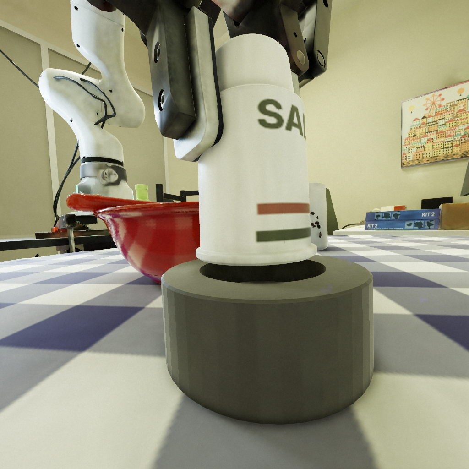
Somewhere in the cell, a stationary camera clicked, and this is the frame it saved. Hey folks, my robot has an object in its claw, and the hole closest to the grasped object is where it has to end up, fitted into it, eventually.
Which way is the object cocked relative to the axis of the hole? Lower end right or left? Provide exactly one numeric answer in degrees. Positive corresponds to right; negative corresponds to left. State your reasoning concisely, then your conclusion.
Lower end at (254, 254)
50 mm back along its center line: (250, 121)
If it were straight, that would be at (250, 122)
The difference has a component of 0.0 px left
At about 2.68 px/mm, that's 0.0 / 2.68 = 0.0 mm
Its rear end leans asin(0.0 / 50) = 0° that way
=> 0

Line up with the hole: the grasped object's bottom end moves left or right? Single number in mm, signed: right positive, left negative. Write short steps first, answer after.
Lower end at (254, 254), hole at (260, 265)
Gap along the axis ≈ 4.2 mm
Pushed straight in, it lands at (255, 264)
Its miss has a component of 5.1 px left
Scale that way ≈ 2.61 px/mm
Offset = 5.1 / 2.61 = 2.0 mm
=> +2.0
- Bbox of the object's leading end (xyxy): [196, 246, 317, 267]
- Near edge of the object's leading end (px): (254, 267)
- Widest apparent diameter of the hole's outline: 127 px
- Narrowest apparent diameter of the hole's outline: 27 px
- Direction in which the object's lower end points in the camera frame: [0.04, 1.00, 0.07]
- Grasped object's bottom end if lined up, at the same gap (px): (260, 254)
